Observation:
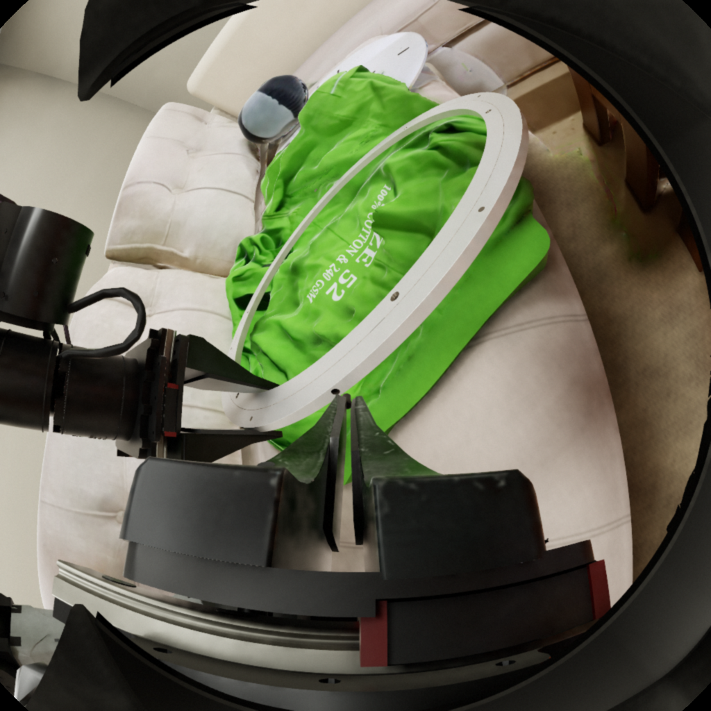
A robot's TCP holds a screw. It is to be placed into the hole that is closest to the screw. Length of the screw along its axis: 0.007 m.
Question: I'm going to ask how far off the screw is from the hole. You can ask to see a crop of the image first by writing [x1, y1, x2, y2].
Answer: [300, 340, 400, 440]
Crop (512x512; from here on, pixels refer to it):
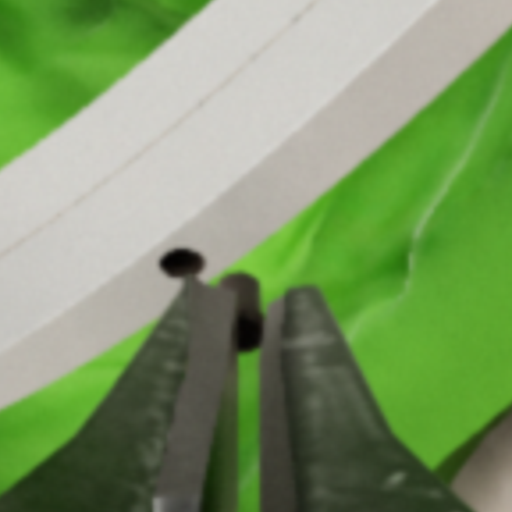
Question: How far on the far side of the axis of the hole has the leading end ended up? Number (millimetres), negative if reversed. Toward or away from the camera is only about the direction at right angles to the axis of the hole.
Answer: -3
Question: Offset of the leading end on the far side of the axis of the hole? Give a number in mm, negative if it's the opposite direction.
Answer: -3
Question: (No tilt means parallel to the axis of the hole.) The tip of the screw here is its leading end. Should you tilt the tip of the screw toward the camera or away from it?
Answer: toward
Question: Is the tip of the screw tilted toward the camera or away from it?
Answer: away
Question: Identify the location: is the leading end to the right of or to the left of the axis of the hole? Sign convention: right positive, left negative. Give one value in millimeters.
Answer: 5
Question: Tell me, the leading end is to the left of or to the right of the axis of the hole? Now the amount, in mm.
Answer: 5 mm right
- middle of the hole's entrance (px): (182, 263)
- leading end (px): (238, 289)
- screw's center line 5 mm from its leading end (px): (240, 322)
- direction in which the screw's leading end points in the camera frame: [-0.05, -0.49, 0.87]
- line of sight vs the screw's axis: 37°
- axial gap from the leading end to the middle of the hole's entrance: 5 mm
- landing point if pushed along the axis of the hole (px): (237, 245)
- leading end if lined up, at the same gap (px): (182, 307)
